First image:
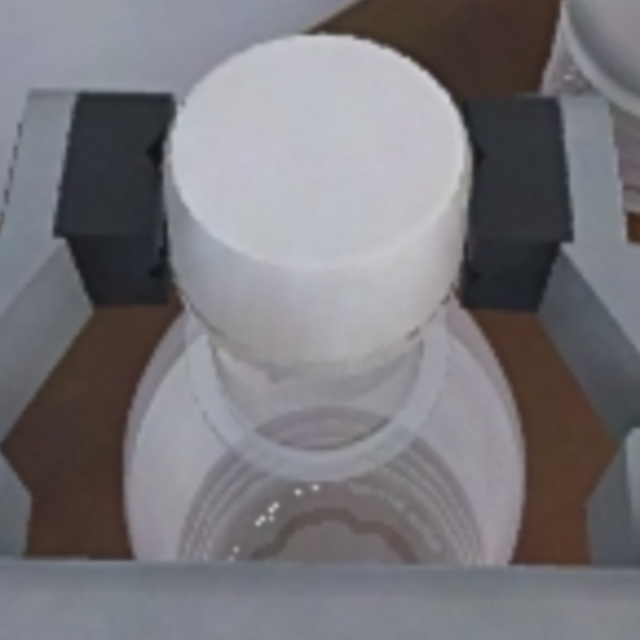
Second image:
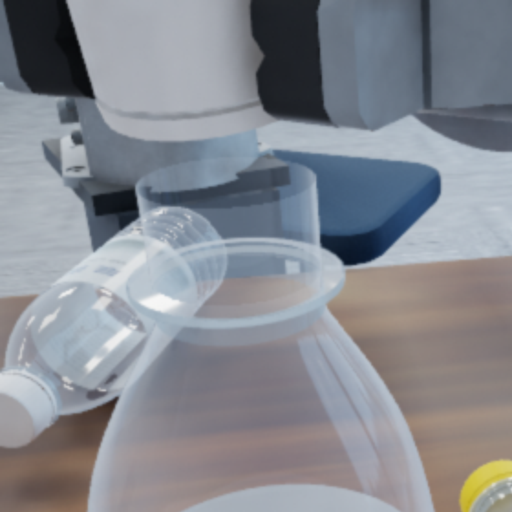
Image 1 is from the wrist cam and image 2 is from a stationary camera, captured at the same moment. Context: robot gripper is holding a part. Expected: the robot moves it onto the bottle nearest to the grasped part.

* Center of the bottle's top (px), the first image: (317, 337)
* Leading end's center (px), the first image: (317, 247)
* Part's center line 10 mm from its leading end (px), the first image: (317, 191)
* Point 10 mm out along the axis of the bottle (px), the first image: (316, 307)
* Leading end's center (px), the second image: (215, 96)
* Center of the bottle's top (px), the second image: (238, 270)
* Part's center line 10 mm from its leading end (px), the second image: (197, 25)
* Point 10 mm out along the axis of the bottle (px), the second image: (231, 209)
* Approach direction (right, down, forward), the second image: [-0.01, 0.89, 0.46]
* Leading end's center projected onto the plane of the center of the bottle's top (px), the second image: (235, 270)
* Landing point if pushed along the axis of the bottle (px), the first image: (321, 336)
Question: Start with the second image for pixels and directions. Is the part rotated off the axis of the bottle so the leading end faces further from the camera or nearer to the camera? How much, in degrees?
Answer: Further, 7.7°
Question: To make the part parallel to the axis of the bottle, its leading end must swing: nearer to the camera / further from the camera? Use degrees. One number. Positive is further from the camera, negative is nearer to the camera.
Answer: -7.7
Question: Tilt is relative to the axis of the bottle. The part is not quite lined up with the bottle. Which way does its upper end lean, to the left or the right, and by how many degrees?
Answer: To the left, 7.0°
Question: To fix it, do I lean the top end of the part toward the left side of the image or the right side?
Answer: Right side
